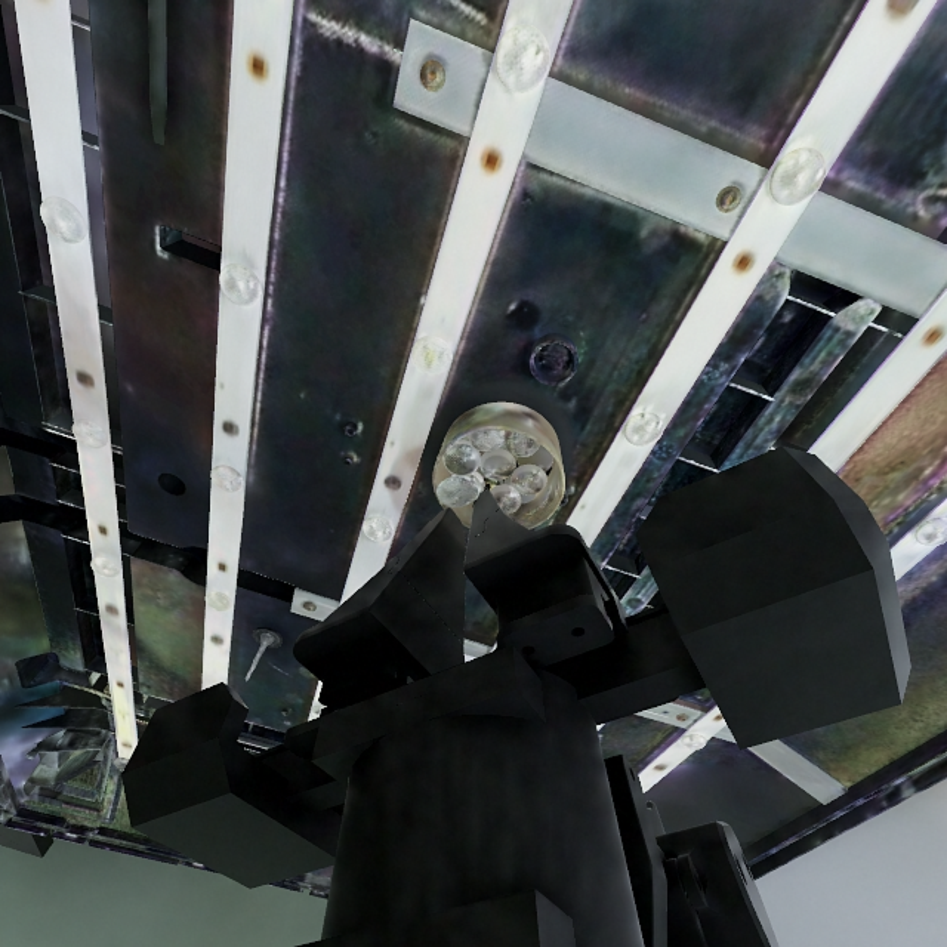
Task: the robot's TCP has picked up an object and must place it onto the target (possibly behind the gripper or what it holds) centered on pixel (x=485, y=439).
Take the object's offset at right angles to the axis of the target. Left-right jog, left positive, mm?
-7.6 mm
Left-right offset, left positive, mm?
7.6 mm
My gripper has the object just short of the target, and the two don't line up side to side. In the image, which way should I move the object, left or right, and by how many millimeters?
Right, 7.6 mm
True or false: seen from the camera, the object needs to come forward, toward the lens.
True
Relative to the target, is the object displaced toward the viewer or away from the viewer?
Away from the viewer
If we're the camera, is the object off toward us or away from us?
away from us
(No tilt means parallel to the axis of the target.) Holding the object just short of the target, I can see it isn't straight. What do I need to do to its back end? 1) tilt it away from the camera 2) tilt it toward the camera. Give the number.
2
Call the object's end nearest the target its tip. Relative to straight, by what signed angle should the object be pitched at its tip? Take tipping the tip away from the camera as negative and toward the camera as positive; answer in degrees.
-10°
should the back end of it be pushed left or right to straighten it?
left
